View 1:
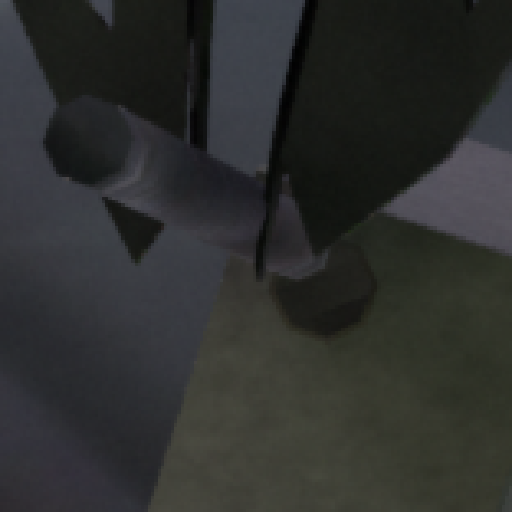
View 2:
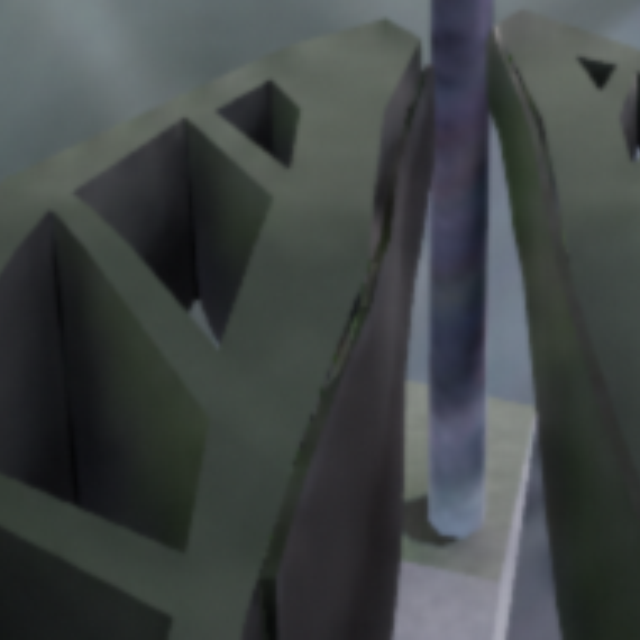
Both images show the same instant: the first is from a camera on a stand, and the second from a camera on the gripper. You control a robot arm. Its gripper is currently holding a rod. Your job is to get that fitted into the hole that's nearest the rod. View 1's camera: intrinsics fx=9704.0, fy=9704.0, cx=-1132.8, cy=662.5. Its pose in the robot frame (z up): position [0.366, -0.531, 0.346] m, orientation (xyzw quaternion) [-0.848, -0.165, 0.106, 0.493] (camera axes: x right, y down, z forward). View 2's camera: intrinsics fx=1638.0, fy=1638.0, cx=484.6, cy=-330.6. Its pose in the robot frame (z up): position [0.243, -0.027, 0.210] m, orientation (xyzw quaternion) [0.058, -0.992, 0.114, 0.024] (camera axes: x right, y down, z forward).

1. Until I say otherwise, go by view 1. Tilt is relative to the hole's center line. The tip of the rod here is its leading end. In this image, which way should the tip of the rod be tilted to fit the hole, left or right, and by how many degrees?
Right, 7 degrees
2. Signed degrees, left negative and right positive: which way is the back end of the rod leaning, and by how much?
+7°
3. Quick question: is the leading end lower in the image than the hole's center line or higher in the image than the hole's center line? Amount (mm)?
Higher, 3.1 mm
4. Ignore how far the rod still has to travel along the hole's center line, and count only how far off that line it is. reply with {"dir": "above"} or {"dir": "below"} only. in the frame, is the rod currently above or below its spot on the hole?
{"dir": "above"}
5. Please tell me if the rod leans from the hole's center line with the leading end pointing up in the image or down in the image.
Down
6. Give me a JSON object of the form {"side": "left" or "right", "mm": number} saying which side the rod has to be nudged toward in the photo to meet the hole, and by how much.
{"side": "right", "mm": 1.3}
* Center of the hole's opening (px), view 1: x=323, y=287
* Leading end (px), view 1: x=295, y=242
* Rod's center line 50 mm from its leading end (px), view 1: x=212, y=201
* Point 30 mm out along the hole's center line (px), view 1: x=211, y=330
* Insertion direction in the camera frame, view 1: [0.37, -0.12, 0.92]
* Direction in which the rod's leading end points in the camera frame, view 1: [0.24, 0.01, 0.97]
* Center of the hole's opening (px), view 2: x=433, y=520
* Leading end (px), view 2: x=457, y=515
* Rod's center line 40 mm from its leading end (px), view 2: x=461, y=81
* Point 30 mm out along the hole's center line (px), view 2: x=477, y=183
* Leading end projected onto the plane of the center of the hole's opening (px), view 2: x=453, y=545
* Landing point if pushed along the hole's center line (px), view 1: x=304, y=239
